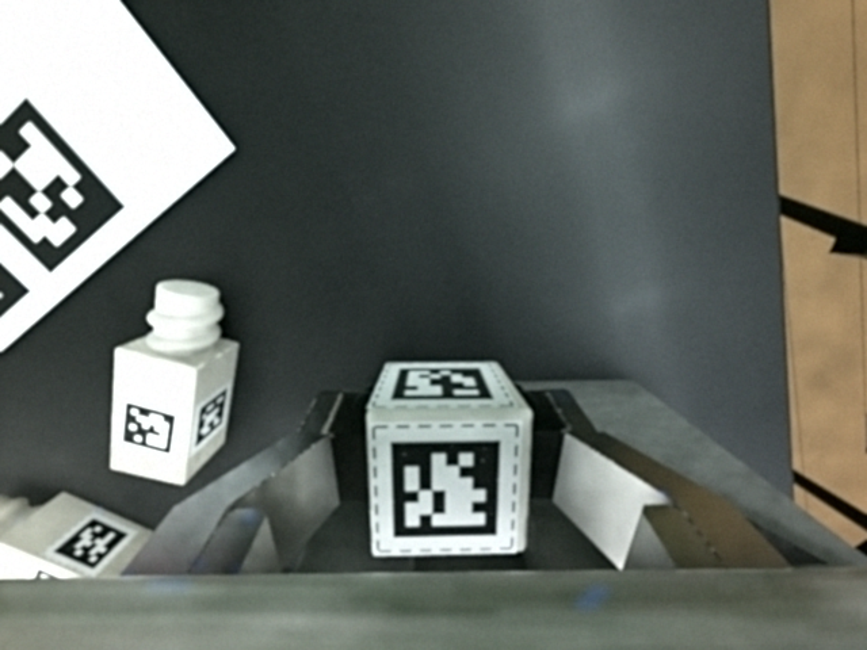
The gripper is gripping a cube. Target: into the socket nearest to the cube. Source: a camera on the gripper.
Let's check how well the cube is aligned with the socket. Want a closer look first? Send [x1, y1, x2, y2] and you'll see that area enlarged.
[270, 240, 680, 650]
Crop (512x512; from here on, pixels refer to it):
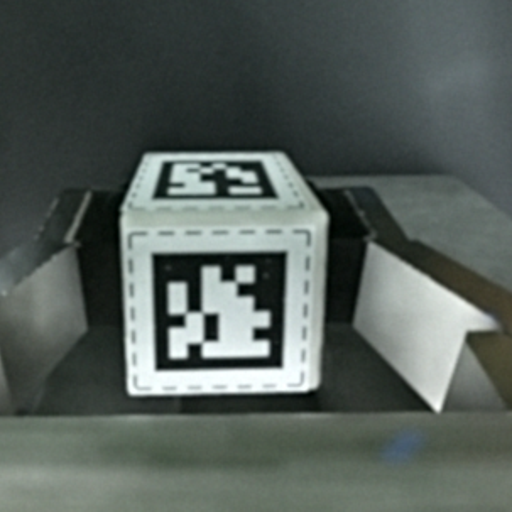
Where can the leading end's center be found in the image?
(218, 327)
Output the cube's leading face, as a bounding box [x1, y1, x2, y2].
[125, 279, 321, 399]
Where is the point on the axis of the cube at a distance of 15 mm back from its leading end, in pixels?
(218, 254)
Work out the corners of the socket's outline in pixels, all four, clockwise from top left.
(179, 313), (315, 310), (367, 461), (169, 465)
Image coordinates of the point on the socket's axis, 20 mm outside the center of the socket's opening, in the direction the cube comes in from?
(257, 287)
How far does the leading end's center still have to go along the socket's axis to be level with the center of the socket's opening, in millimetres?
10.8 mm
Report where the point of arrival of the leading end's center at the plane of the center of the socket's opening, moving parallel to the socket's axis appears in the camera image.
(218, 372)
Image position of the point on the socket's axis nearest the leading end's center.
(256, 328)
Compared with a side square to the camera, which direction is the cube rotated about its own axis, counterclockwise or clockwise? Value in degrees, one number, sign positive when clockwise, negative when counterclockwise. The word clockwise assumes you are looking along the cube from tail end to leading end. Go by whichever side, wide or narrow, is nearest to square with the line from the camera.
-3
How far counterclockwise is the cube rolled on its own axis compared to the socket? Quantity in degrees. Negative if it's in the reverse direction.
1
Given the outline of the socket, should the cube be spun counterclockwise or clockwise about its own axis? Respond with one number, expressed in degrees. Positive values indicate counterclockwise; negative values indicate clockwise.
-1
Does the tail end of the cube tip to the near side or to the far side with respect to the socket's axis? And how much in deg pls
Far side, 6°
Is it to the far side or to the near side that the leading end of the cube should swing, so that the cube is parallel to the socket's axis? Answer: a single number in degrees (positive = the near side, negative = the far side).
-6
